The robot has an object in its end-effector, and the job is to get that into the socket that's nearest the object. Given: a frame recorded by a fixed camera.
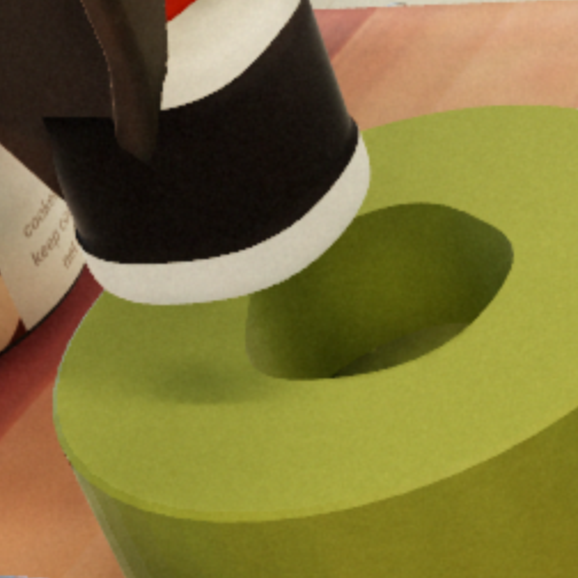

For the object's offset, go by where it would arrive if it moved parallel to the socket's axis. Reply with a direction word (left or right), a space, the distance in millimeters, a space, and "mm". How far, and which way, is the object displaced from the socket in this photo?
left 12.3 mm

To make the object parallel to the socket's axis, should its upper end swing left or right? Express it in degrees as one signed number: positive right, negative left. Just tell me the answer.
-1

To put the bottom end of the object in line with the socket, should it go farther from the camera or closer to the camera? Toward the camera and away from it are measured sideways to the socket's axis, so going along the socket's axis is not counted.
Farther

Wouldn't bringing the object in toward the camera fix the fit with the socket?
No

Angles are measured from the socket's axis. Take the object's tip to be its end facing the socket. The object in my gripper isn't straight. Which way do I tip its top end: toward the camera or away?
Away from the camera.

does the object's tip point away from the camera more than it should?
yes
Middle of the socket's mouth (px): (377, 286)
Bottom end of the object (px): (235, 215)
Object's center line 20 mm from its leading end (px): (180, 73)
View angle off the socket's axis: 59°
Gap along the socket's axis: 20.0 mm
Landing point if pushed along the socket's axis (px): (292, 352)
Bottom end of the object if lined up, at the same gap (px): (324, 151)
